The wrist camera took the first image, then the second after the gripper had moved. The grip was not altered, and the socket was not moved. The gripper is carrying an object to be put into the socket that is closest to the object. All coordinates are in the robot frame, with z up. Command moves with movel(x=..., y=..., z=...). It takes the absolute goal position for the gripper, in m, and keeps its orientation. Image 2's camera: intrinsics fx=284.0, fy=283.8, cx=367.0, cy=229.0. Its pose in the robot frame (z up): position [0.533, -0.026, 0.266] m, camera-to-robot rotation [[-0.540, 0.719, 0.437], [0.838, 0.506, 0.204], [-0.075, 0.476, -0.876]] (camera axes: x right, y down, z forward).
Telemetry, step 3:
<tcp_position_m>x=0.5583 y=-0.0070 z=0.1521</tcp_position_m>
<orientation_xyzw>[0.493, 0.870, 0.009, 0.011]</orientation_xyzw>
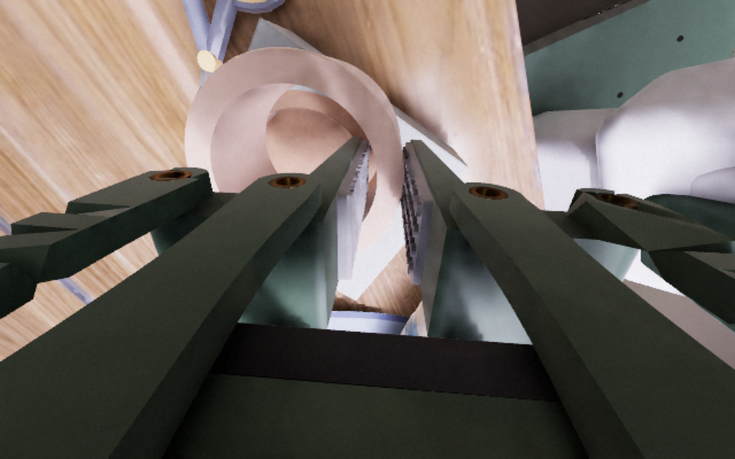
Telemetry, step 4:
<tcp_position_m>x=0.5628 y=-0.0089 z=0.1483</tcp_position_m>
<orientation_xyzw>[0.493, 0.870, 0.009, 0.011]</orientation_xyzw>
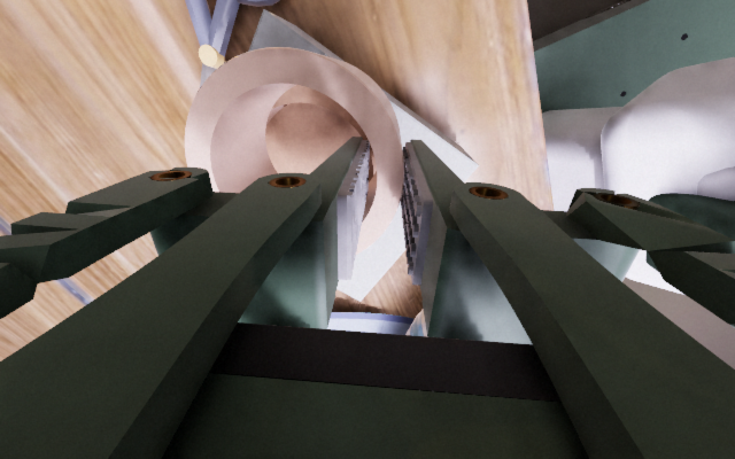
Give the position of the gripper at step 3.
x=0.5583 y=-0.0070 z=0.1521
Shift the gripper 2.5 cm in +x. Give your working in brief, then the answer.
Now at x=0.5628 y=-0.0089 z=0.1483
Move by x=0.0250 y=0.0000 z=0.0000
x: 0.5628 + 0.0250 = 0.5878
y: -0.0089 + 0.0000 = -0.0089
z: 0.1483 + 0.0000 = 0.1483
=> movel(x=0.5878, y=-0.0089, z=0.1483)
